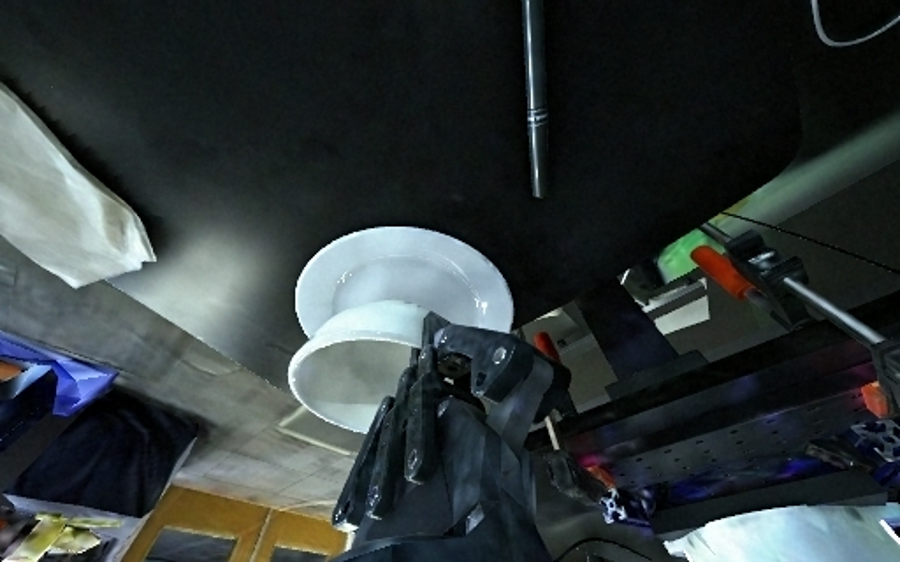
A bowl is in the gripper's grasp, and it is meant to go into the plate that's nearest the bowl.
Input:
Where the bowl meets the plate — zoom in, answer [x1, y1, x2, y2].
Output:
[110, 70, 570, 530]
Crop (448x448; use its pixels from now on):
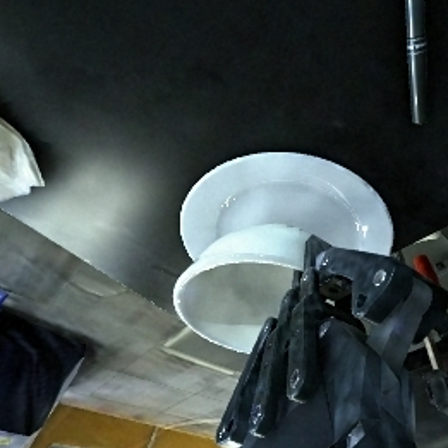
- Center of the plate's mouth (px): (289,247)
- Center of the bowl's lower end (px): (281,252)
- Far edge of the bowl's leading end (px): (277,276)
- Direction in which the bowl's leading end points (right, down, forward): [0.02, -0.62, 0.79]
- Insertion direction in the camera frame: [-0.02, -0.61, 0.79]
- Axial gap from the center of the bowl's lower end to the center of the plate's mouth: 5.9 mm
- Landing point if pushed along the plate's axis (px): (281,247)
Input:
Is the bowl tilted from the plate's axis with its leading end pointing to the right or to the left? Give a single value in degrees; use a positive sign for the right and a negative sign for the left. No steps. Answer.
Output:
2
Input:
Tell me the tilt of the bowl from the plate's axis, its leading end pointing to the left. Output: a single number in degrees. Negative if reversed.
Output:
-2
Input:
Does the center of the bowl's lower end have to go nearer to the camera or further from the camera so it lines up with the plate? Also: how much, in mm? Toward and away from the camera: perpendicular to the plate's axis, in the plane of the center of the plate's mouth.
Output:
Hard to tell from this view: somewhere between 10.0 mm nearer and 0.0 mm. I'd look again from closer, or from another side.
